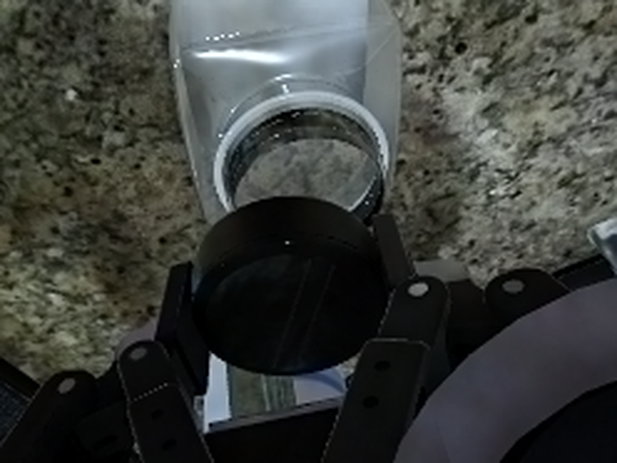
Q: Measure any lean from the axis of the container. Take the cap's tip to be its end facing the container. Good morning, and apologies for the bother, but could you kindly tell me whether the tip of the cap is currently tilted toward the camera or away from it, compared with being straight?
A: Away

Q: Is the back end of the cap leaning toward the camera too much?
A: Yes

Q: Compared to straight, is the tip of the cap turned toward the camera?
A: No

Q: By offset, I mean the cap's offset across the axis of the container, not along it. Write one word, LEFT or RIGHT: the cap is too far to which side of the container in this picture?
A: LEFT

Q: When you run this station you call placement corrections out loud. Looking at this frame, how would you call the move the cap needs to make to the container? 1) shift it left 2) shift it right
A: 2

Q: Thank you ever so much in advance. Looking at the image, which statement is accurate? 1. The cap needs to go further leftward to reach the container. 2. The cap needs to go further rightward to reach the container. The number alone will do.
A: 2

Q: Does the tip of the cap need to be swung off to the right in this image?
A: No.

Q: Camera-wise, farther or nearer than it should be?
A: Farther

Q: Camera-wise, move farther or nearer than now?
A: Nearer
